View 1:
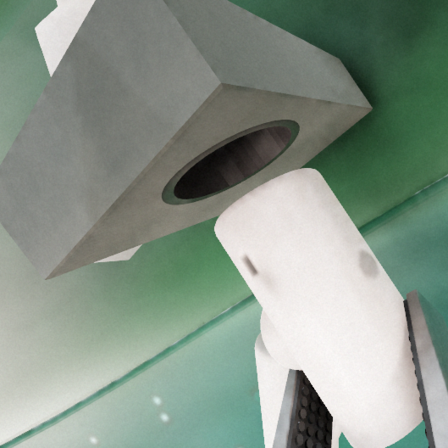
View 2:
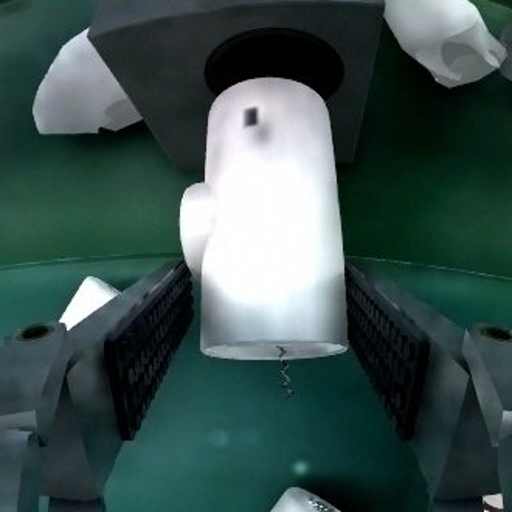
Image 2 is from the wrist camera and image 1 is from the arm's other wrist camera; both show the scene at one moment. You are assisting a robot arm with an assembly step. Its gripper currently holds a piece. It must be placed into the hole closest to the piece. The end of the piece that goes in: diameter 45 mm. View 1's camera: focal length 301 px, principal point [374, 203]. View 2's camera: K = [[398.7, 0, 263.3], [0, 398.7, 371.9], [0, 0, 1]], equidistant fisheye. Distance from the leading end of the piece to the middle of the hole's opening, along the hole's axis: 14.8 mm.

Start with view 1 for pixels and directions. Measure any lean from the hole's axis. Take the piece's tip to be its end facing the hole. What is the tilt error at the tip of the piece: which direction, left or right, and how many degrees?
Right, 2°

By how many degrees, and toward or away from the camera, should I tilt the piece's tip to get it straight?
4 degrees, toward the camera.

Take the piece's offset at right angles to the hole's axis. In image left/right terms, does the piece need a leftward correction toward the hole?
Yes

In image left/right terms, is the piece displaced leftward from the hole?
No

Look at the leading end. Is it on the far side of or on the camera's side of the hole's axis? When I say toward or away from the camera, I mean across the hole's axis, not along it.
Far side

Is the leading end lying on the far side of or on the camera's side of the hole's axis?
Far side
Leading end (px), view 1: [267, 197]
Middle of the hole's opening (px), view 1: [238, 163]
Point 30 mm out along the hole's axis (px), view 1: [285, 230]
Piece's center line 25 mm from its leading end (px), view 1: [302, 250]
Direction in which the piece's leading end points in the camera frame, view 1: [-0.56, -0.83, 0.03]
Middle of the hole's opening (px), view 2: [274, 75]
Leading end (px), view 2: [268, 113]
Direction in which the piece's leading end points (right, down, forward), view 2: [-0.02, -1.00, 0.08]
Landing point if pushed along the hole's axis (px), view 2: [268, 86]
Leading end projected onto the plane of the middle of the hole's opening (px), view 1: [245, 166]
